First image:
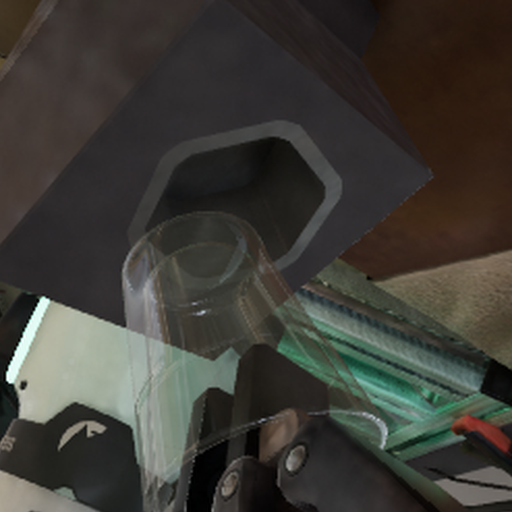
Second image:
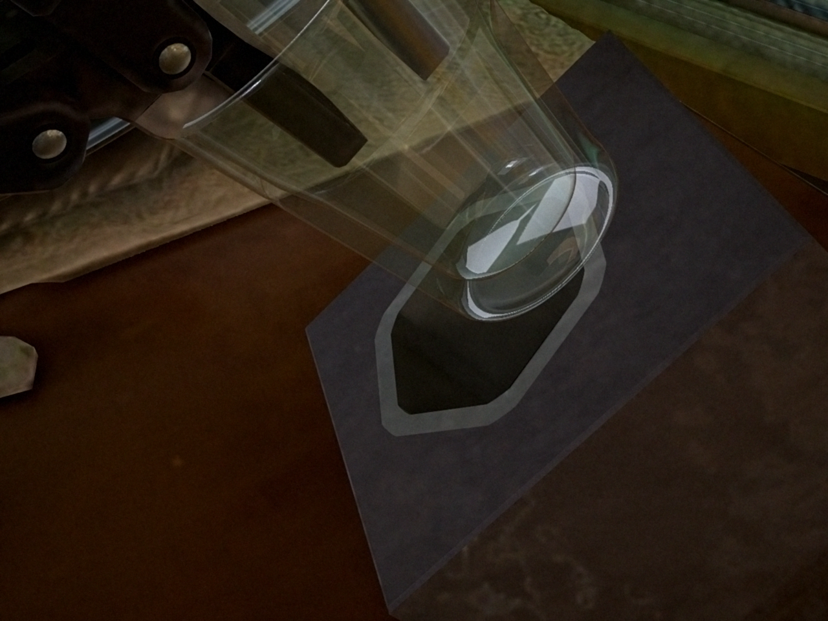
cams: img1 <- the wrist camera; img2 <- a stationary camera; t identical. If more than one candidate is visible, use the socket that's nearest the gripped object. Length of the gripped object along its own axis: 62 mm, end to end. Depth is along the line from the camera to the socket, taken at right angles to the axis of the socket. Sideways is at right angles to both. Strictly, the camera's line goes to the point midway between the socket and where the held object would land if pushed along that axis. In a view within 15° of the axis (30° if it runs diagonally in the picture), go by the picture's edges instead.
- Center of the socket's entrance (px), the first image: [236, 213]
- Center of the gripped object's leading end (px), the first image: [190, 259]
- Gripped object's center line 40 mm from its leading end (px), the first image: [237, 391]
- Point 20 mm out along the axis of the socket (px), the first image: [259, 271]
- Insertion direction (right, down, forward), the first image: [-0.25, -0.79, 0.56]
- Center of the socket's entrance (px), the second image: [481, 304]
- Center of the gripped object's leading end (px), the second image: [538, 239]
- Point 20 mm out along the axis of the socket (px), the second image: [403, 242]
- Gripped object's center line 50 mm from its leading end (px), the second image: [328, 44]
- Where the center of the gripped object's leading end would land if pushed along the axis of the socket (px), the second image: [551, 250]
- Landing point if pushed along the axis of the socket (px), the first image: [187, 249]
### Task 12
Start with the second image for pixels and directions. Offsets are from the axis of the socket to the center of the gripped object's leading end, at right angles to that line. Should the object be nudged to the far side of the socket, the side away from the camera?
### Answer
Yes
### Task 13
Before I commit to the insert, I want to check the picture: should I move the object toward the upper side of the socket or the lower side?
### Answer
Move it toward the lower side in the picture.
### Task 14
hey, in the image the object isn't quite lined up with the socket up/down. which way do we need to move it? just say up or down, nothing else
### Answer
down
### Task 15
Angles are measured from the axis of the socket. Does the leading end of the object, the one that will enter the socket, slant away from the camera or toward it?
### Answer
toward
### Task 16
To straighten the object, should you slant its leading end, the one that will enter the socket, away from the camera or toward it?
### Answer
away
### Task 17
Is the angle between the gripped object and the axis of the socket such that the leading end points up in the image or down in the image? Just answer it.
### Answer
Down
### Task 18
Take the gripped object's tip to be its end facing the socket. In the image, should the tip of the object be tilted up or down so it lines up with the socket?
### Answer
up
